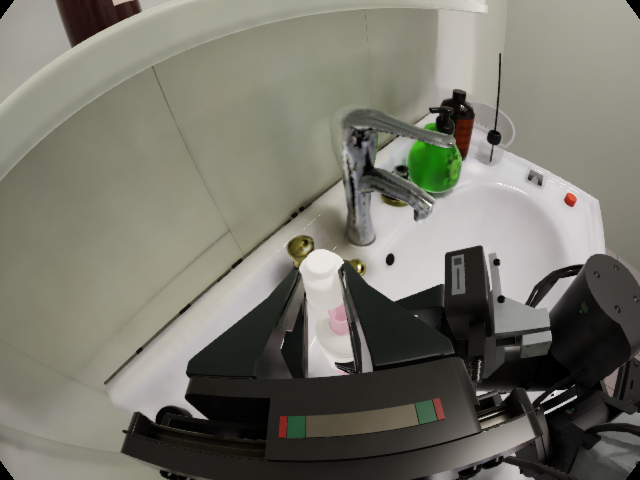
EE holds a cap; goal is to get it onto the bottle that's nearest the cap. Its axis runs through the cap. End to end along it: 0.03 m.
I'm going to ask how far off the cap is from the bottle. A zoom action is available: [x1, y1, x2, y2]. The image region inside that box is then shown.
[270, 240, 380, 350]
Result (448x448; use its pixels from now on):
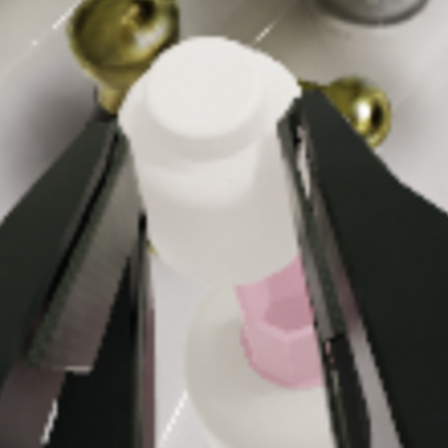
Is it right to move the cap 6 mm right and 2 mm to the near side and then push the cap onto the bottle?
Yes. It's already straight, so go ahead.
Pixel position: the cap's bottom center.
(230, 207)
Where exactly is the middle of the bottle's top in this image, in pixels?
(291, 287)
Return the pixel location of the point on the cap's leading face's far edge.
(217, 135)
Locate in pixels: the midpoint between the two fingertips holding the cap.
(220, 160)
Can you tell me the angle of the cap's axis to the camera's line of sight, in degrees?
29°
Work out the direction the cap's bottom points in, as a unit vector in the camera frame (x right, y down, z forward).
[0.13, 0.63, 0.77]
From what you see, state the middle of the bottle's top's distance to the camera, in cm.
17.0 cm
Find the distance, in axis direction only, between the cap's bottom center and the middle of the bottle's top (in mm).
25 mm
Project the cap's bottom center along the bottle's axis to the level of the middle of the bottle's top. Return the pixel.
(250, 285)
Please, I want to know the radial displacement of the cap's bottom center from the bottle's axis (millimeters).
7 mm
